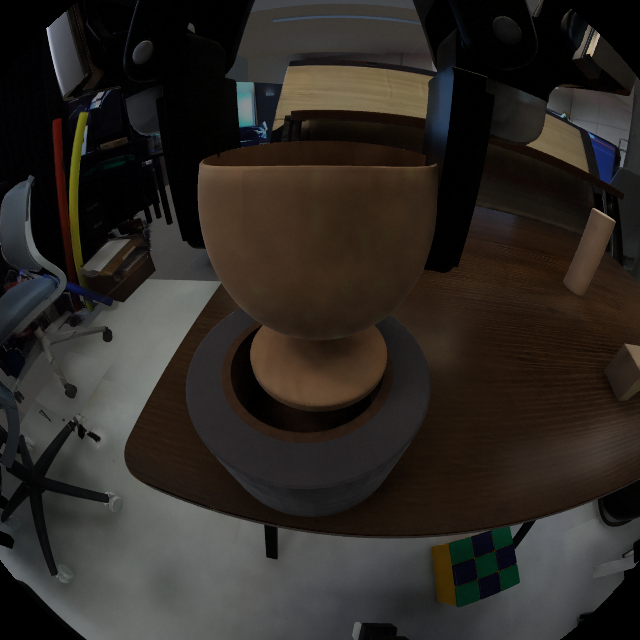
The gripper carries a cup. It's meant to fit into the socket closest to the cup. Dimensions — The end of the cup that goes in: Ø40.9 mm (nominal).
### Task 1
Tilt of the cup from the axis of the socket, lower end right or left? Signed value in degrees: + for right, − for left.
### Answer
-0.3
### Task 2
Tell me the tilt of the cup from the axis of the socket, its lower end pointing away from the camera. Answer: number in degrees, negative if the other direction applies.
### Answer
0.2
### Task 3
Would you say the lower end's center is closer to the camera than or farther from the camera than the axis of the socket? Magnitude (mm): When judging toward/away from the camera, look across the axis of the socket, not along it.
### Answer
Farther, 2.2 mm
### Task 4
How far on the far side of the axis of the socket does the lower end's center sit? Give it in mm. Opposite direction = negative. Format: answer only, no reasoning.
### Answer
2.2
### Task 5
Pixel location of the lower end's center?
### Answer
[318, 354]
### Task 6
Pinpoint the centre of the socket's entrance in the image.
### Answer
[306, 362]
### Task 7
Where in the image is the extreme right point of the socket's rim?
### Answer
[382, 359]
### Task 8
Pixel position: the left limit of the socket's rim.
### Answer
[231, 363]
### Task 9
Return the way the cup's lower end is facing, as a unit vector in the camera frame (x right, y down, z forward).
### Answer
[0.00, 0.75, 0.66]
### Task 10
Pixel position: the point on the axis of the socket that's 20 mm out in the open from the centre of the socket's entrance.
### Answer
[303, 311]
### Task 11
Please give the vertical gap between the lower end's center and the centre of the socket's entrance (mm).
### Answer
0.9 mm
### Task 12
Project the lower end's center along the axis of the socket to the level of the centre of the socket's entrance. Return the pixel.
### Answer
[318, 356]
